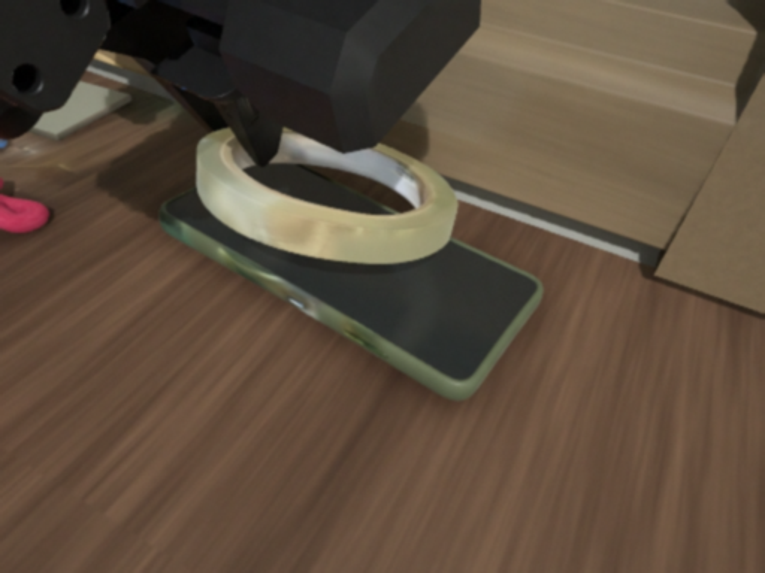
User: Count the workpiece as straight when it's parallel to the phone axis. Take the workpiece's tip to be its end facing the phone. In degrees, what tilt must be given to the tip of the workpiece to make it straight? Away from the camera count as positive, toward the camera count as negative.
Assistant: +10.4°
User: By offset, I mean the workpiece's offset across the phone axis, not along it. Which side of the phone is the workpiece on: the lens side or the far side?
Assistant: the lens side
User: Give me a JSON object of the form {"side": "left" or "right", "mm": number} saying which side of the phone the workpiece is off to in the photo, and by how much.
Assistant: {"side": "left", "mm": 8}
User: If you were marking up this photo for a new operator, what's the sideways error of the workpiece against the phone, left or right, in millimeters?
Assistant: Left, 8 mm
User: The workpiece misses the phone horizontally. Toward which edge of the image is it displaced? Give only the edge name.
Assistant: left
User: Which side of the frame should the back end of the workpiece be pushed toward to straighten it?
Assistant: Left
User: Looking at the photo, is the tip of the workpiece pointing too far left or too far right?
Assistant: It's pointing too far left.
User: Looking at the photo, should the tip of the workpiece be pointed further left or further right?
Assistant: It should be pointed further right.
